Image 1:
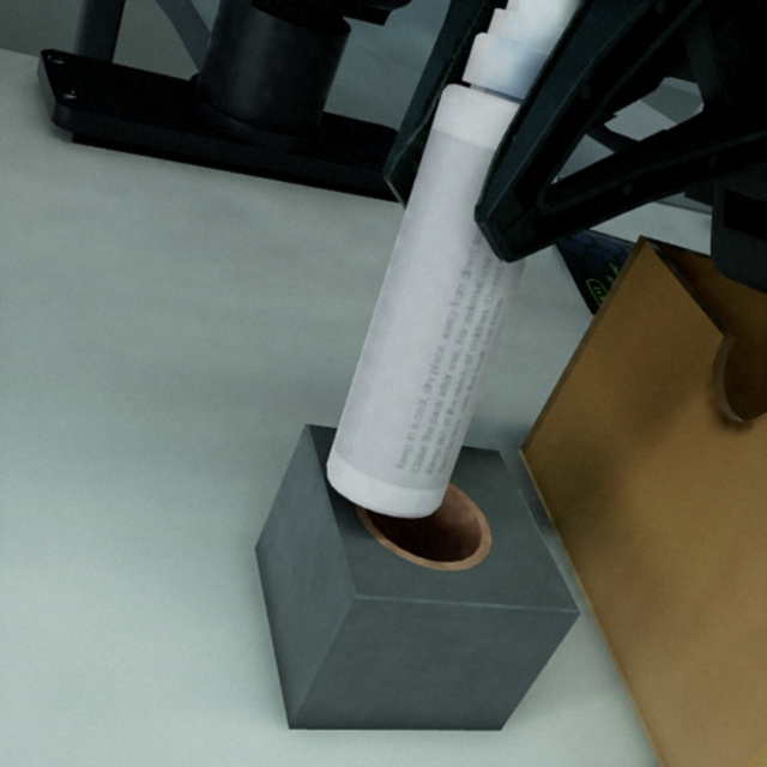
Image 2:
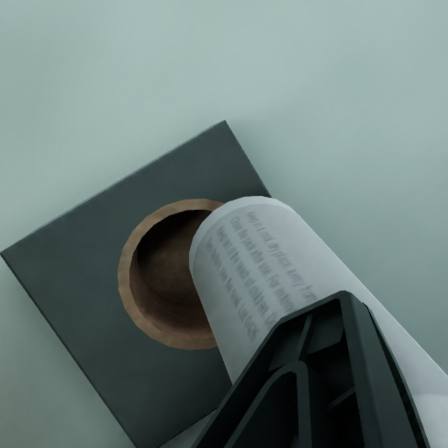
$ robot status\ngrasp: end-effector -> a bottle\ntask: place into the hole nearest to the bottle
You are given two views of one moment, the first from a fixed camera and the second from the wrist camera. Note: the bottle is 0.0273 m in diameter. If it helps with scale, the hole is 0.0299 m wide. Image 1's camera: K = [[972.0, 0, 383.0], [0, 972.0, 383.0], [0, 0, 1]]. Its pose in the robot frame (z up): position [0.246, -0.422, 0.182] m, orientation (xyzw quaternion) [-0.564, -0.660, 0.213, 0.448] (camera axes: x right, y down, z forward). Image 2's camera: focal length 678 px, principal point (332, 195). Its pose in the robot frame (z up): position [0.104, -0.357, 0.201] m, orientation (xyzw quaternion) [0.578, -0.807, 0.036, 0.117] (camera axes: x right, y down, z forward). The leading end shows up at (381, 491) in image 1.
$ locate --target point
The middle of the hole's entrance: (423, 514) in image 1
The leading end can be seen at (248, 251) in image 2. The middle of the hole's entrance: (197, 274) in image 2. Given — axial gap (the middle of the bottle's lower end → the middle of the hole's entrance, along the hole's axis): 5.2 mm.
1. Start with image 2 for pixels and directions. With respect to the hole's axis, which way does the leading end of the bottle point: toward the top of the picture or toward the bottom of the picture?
Up
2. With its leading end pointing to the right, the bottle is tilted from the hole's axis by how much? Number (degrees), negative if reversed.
-7
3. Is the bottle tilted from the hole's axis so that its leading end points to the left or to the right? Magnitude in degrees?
Left, 7°
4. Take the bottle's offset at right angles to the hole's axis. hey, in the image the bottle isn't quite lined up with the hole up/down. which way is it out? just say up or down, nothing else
up
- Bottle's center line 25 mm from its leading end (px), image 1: (414, 392)
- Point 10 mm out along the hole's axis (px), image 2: (199, 283)
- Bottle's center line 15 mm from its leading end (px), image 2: (265, 277)
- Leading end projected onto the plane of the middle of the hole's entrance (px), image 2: (246, 247)
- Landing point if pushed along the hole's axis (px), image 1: (373, 507)
